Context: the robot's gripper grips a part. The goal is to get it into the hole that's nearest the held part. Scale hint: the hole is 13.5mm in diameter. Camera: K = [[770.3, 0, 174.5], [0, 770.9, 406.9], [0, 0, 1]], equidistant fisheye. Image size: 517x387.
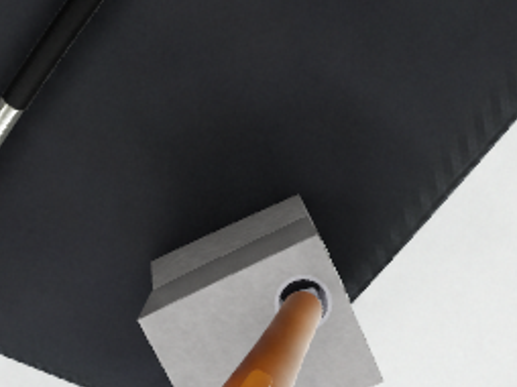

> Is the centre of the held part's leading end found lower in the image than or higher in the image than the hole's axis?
Higher
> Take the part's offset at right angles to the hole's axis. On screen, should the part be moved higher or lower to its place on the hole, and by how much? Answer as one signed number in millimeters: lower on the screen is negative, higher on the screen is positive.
-3.6 mm
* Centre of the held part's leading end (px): (312,292)
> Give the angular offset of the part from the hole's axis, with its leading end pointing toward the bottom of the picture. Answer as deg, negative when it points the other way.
-1.4
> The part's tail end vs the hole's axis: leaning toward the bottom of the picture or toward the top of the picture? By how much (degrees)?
1.4° down
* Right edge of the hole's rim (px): (328,304)
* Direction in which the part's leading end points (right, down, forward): [0.30, -0.38, 0.88]
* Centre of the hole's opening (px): (303,303)
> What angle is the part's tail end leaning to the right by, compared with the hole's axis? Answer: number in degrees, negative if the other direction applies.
-12.0
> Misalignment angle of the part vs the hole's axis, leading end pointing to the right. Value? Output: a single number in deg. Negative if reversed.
12.0
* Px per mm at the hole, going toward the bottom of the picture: 3.6
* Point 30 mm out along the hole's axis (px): (311,334)
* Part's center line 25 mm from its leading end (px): (298,317)
